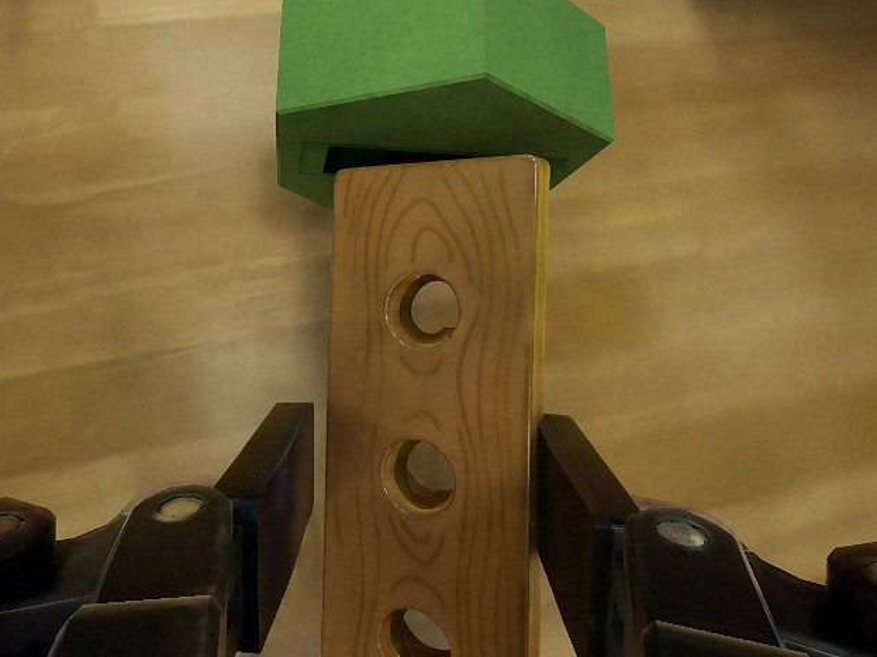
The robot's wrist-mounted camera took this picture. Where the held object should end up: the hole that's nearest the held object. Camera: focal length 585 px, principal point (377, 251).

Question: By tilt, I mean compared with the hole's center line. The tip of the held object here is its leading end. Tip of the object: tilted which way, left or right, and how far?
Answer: 2° to the right
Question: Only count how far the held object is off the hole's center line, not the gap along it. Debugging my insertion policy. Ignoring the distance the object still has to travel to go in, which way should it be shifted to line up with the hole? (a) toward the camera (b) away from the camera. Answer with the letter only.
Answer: b
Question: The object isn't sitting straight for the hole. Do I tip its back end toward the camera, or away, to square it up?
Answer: Toward
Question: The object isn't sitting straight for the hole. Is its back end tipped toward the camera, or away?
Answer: Away
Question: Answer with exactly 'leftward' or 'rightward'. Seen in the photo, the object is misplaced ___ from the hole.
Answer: rightward
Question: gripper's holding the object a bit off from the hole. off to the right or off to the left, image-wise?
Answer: to the right
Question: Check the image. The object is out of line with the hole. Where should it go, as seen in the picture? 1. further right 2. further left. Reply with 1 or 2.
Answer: 2
